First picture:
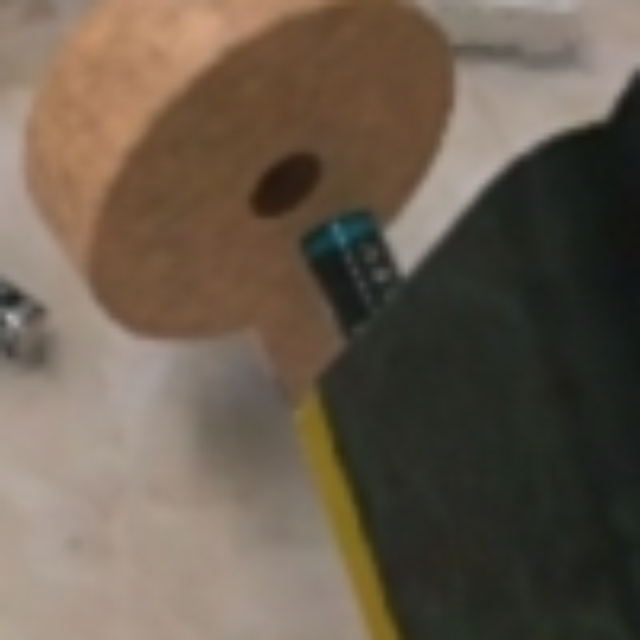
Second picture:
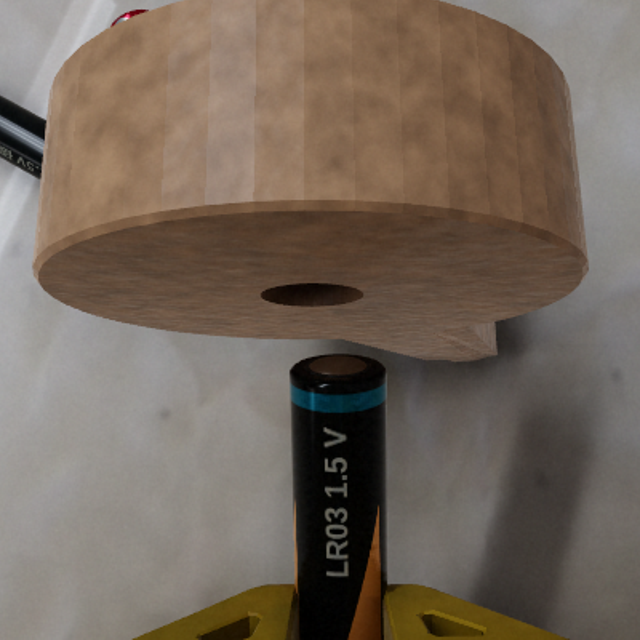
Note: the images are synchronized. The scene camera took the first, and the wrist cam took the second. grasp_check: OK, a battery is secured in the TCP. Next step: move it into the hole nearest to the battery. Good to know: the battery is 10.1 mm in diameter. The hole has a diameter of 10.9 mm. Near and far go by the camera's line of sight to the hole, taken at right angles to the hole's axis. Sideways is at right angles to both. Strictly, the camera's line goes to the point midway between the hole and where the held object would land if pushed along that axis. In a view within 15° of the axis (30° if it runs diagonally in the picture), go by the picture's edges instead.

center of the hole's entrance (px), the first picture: (286, 185)
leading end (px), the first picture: (333, 222)
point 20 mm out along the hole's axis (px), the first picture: (383, 293)
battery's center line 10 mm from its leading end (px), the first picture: (366, 295)
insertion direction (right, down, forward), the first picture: [-0.59, -0.59, 0.55]
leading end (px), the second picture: (337, 362)
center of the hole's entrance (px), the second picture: (312, 295)
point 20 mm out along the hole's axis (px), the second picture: (313, 494)
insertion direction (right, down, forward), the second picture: [-0.01, -0.96, 0.27]
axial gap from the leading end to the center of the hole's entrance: 7.0 mm
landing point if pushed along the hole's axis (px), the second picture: (336, 297)
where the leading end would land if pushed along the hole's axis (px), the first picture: (301, 187)

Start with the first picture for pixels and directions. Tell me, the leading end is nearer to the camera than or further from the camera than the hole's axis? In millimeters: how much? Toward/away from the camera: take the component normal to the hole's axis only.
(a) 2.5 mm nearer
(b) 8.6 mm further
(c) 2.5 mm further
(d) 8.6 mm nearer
c

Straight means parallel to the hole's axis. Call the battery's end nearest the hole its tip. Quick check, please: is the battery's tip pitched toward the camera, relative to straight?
Yes

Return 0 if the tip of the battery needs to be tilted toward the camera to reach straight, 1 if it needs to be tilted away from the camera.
1
